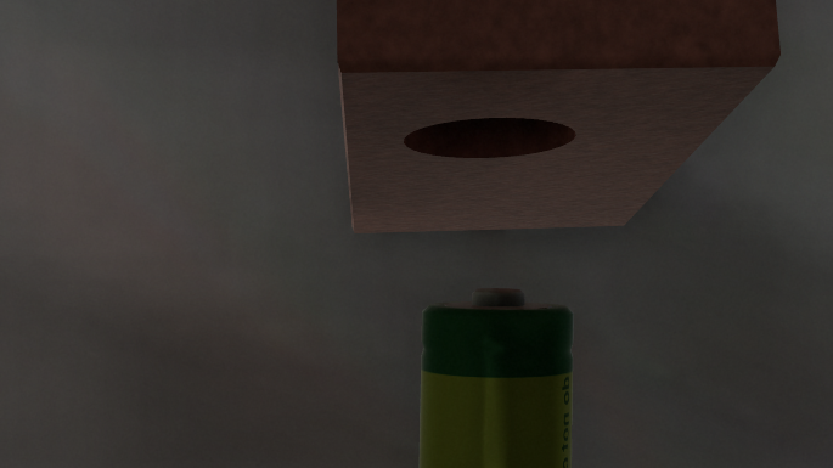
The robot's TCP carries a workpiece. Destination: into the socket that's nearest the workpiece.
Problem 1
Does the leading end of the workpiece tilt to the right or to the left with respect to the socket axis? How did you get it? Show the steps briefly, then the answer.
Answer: Leading end at (498, 289)
10 mm back along its center line: (495, 438)
If it were straight, that would be at (504, 439)
The difference has a component of 8.7 px to the left
At about 14.95 px/mm, that's 8.7 / 14.95 = 0.6 mm
Its tail end leans asin(0.6 / 10) = 3° that way, so its leading end points to the right
So: right
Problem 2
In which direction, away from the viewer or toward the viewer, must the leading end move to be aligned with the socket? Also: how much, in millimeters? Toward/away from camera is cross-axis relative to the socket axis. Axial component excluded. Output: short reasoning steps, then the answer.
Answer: Leading end at (498, 289), socket at (490, 139)
Gap along the axis ≈ 9.4 mm
Pushed straight in, it lands at (492, 154)
Its miss has a component of 15.9 px away from the viewer
Scale that way ≈ 3.31 px/mm
Offset = 15.9 / 3.31 = 4.8 mm
So: 4.8 mm toward
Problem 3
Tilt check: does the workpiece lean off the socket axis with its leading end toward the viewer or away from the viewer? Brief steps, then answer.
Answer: If it were straight, the workpiece would be seen about 83° from end-on
It's seen about 93° from end-on
Its tail end leans 93 - 83 = 10° away from the viewer, so its leading end points toward the viewer
So: toward
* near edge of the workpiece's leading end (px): (497, 293)
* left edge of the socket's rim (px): (403, 142)
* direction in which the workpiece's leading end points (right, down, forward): [0.02, -1.00, 0.06]
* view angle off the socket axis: 77 degrees
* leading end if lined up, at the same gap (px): (495, 279)
